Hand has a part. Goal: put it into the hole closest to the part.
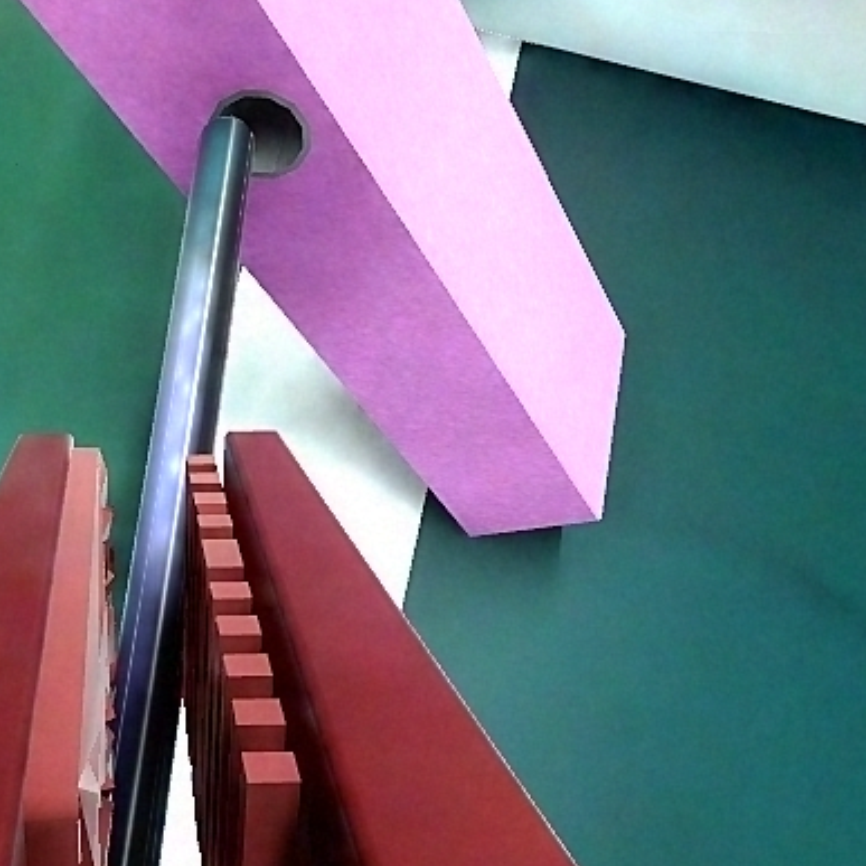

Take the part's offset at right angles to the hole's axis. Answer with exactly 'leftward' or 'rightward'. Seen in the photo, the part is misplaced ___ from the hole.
leftward
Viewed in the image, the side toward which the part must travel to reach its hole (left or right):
Right
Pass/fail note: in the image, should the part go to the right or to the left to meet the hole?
To the right
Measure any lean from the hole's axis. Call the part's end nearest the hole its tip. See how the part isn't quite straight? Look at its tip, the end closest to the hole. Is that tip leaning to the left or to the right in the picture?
Left
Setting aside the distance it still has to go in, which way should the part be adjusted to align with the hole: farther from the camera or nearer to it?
Farther
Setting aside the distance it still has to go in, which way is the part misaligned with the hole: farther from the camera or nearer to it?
Nearer
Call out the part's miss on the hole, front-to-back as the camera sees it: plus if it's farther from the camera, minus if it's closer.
-1 mm
